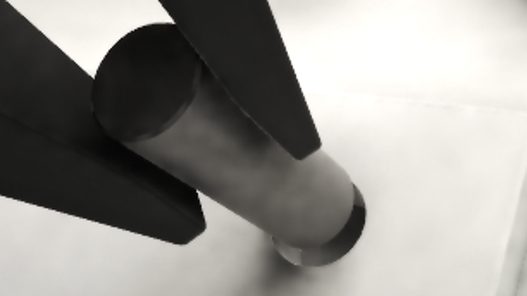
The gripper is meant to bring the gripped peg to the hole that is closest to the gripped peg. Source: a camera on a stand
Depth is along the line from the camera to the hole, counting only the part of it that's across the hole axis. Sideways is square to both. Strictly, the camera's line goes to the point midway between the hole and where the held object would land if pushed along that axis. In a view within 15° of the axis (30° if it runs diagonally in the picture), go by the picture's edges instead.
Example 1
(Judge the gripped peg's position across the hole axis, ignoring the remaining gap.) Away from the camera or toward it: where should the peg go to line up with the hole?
Toward it
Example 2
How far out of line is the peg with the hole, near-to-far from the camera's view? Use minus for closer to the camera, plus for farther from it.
+1.5 mm
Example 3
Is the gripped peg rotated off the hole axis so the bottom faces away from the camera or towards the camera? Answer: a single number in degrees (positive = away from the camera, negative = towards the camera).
1.5
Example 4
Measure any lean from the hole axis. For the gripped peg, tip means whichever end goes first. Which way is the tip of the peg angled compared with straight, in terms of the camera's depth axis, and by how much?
Away from the camera, 1.5°
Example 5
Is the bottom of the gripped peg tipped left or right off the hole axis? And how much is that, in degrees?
5.9 deg right
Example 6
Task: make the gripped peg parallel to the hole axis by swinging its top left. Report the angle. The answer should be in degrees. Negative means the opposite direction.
-5.9
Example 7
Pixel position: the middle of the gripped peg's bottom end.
(310, 203)
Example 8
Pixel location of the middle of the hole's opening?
(317, 219)
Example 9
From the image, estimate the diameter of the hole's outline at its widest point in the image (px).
100
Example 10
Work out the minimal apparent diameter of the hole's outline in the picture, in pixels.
85
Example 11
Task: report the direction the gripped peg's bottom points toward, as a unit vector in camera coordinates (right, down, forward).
[0.41, 0.31, 0.86]
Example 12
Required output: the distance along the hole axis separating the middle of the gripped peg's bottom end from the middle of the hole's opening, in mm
2.9
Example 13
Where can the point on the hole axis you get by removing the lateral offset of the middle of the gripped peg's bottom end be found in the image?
(311, 212)
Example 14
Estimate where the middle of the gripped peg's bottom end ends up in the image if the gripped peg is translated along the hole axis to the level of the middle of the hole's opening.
(316, 209)
